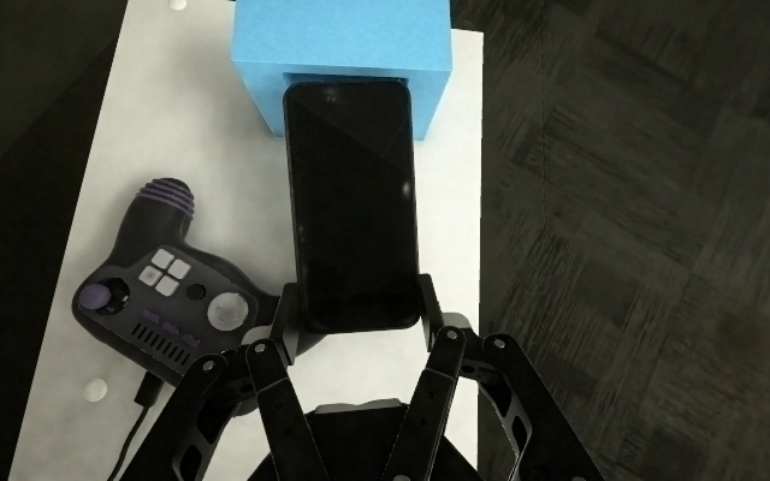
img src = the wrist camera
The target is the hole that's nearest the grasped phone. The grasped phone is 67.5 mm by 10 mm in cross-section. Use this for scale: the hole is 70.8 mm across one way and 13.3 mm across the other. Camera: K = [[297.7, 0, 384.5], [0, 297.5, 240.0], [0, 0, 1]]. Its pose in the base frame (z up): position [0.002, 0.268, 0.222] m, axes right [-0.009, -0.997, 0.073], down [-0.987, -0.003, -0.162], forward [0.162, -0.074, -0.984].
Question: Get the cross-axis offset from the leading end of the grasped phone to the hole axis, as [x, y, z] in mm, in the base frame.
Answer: [0.0, 0.5, -12.0]
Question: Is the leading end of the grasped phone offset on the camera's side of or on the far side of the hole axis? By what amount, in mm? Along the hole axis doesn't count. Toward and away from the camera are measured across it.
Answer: Camera's side, 12.0 mm
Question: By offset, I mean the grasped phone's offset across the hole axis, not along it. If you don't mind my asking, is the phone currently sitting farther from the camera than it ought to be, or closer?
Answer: closer
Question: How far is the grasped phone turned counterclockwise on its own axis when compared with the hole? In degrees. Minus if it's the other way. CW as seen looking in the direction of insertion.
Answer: 2.4
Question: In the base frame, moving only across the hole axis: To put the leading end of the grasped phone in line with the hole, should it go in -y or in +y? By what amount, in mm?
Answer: +y, 0.5 mm
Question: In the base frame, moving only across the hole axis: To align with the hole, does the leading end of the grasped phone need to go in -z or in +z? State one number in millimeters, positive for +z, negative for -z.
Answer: -12.0
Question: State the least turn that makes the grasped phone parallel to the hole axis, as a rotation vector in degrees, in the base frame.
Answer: [0, 13, -4]
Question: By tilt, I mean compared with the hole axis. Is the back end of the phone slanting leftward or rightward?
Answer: It slants rightward.
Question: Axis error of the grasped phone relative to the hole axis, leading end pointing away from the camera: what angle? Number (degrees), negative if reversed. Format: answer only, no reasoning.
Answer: -13.1
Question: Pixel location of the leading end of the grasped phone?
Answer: (346, 83)
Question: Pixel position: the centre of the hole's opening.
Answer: (347, 83)
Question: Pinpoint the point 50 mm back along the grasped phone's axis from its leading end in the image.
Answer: (352, 177)
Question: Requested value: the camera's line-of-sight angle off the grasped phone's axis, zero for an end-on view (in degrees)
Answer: 66.3 deg
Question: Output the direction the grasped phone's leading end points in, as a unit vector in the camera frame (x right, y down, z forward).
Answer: [-0.06, -1.00, -0.08]
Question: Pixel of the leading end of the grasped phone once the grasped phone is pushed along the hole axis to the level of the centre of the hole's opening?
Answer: (346, 68)
